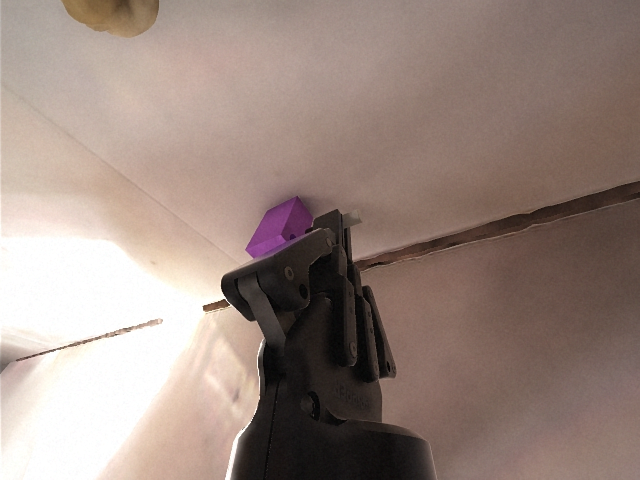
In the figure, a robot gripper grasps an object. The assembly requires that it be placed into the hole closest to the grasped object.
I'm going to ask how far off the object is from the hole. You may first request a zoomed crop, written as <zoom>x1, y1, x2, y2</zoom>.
<zoom>260, 180, 360, 280</zoom>
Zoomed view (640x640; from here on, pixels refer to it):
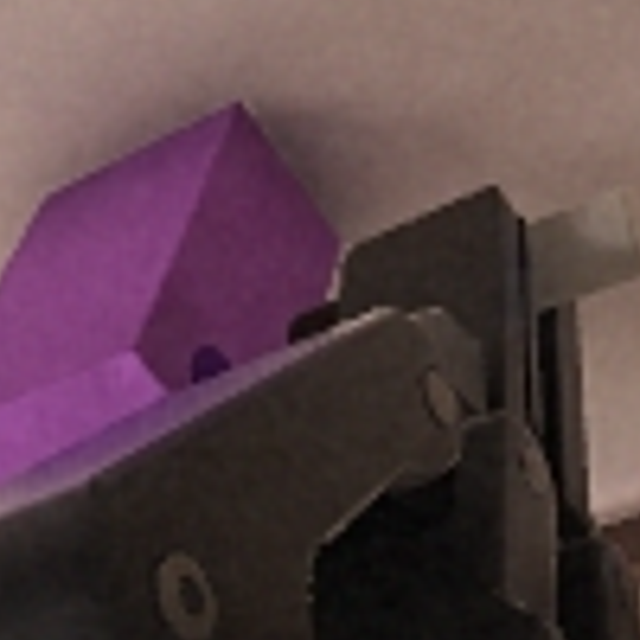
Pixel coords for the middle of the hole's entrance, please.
[217, 385]
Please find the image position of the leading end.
[309, 353]
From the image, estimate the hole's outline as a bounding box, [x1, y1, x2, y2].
[190, 345, 243, 425]
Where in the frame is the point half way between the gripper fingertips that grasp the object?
[457, 270]
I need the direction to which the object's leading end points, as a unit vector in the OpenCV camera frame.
[-0.84, 0.32, 0.44]
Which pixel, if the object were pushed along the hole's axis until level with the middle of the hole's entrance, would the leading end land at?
[206, 393]
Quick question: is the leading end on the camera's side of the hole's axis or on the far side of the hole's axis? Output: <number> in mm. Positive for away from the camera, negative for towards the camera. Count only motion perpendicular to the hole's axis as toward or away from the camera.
-3.2
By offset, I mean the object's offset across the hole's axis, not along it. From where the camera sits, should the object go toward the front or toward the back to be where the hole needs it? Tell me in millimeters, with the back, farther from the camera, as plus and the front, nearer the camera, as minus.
+3.2 mm
